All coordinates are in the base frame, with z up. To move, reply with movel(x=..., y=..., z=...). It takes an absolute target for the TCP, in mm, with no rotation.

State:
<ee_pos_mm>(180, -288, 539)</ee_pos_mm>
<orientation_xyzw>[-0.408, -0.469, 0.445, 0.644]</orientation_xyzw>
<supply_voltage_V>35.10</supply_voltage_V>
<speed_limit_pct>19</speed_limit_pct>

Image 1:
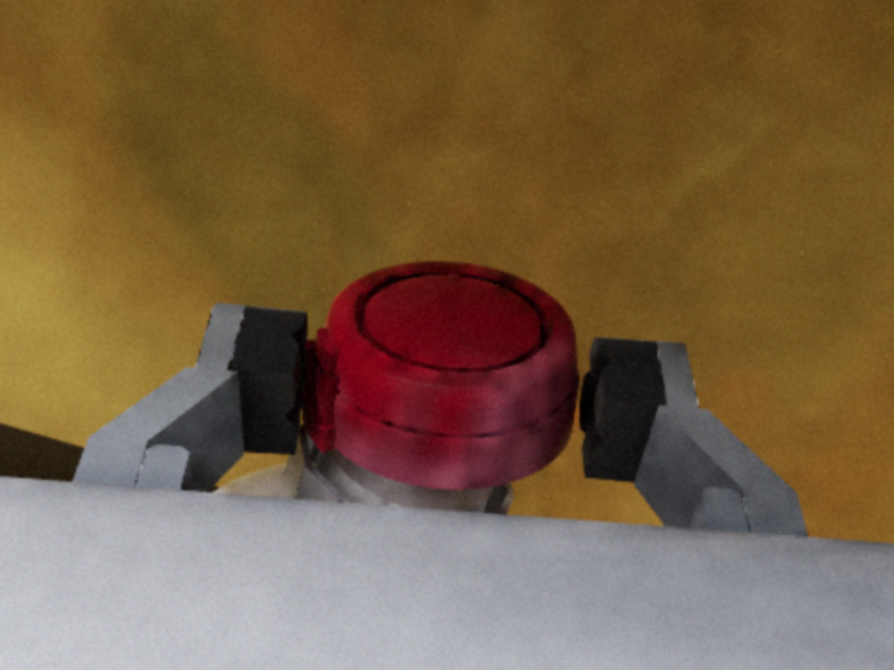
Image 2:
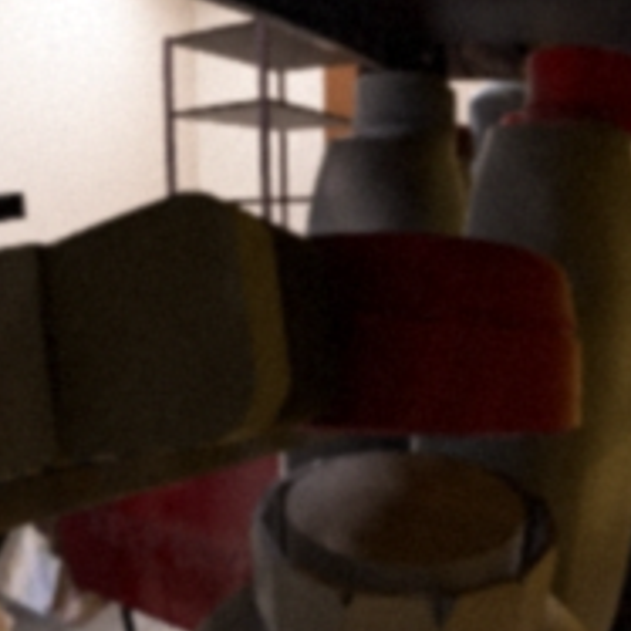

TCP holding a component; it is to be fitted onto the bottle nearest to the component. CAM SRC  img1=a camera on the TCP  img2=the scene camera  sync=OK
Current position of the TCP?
(180, -288, 539)

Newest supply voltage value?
35.10 V

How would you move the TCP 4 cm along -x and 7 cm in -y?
movel(x=140, y=-358, z=539)
